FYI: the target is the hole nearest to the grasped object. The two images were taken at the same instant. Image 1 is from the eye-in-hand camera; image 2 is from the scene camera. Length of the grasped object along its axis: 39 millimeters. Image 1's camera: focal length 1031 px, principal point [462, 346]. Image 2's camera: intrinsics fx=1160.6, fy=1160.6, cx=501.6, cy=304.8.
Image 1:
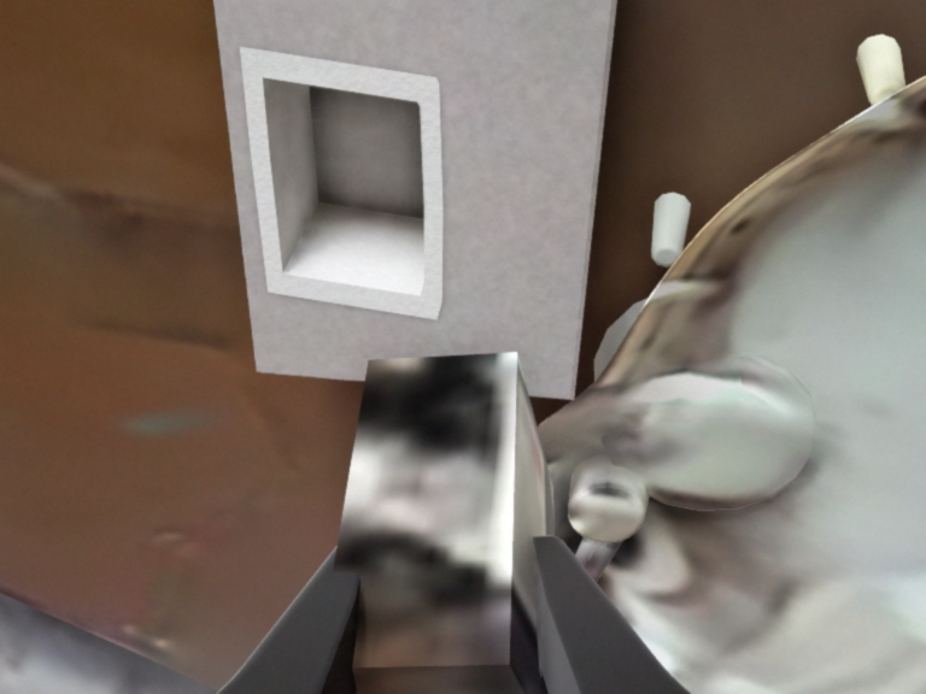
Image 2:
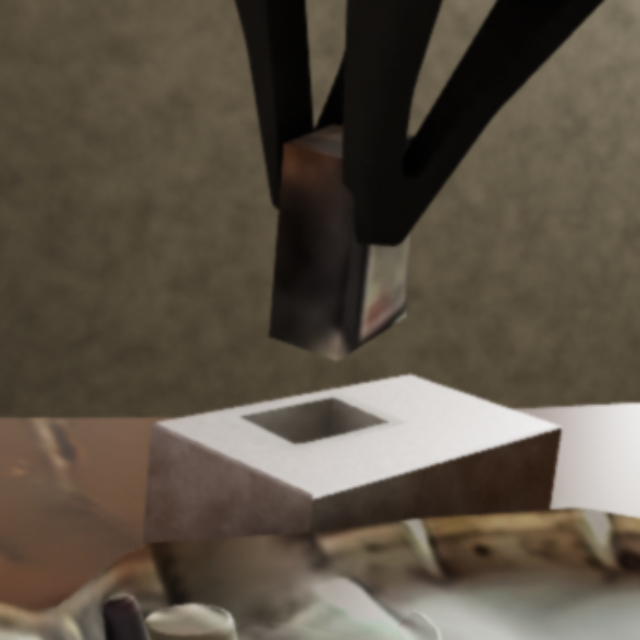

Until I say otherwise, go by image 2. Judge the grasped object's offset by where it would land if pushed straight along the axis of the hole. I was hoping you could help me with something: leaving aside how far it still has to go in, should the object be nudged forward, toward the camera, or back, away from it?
back
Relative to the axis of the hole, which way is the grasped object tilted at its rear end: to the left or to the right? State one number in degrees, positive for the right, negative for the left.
-4
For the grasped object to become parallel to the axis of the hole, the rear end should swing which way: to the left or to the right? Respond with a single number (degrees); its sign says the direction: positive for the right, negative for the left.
4
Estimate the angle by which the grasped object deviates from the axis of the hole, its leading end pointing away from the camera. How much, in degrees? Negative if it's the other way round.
11
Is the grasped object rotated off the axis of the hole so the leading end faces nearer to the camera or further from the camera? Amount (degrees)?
11 deg further
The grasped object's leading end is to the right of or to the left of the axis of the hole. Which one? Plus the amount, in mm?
3.0 mm right
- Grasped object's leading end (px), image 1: [466, 427]
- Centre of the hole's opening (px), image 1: [348, 193]
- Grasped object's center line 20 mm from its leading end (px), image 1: [460, 565]
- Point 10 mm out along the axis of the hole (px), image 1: [332, 227]
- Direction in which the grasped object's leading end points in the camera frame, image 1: [0.04, -0.72, 0.69]
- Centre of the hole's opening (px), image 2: [316, 419]
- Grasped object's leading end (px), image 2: [339, 326]
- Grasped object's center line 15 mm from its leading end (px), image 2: [341, 258]
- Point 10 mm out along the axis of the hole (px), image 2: [320, 378]
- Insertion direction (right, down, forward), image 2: [-0.13, 0.97, 0.20]
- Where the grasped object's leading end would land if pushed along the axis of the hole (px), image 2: [325, 458]
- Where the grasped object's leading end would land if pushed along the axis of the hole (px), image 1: [488, 303]
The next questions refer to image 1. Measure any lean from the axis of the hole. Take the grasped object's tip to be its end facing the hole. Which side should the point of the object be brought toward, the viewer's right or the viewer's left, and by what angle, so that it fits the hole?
The viewer's right, 7°
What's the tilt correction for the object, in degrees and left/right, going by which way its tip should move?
7° right
